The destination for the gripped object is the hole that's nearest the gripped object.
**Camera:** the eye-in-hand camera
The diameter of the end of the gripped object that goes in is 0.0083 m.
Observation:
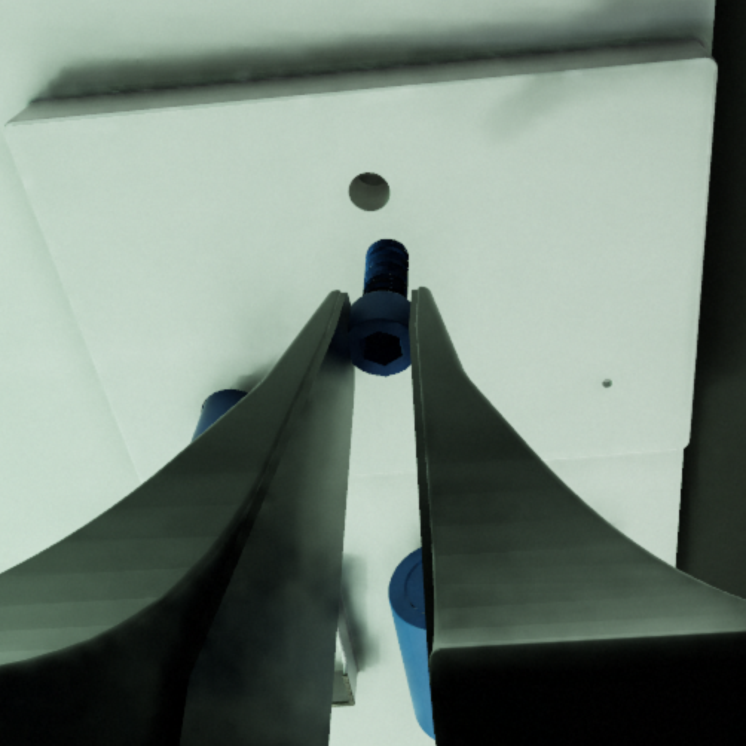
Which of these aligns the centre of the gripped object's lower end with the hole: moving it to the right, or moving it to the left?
Left

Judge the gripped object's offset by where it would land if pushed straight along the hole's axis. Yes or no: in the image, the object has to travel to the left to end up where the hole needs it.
Yes

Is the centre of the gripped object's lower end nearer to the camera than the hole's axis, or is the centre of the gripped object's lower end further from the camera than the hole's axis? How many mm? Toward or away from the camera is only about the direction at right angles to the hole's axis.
0.0 mm

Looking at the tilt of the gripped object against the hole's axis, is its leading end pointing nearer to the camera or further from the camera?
Nearer

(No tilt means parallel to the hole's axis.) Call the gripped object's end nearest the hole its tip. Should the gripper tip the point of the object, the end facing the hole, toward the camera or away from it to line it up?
Away from it

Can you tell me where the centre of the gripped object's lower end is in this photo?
[387, 255]

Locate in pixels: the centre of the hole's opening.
[369, 192]

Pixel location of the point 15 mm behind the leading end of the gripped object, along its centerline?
[383, 300]

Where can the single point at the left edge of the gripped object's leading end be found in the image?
[365, 252]

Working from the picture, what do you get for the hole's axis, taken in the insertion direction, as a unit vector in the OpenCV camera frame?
[-0.02, -0.54, 0.84]

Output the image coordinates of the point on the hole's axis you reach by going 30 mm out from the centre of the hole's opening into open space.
[358, 256]

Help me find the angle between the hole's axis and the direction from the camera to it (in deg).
24.2

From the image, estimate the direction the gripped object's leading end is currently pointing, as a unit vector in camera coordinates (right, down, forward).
[-0.03, -0.61, 0.79]

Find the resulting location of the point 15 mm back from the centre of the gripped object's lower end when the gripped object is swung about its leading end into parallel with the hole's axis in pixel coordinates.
[383, 294]

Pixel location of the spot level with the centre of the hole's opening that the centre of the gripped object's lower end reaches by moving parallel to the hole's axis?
[393, 196]
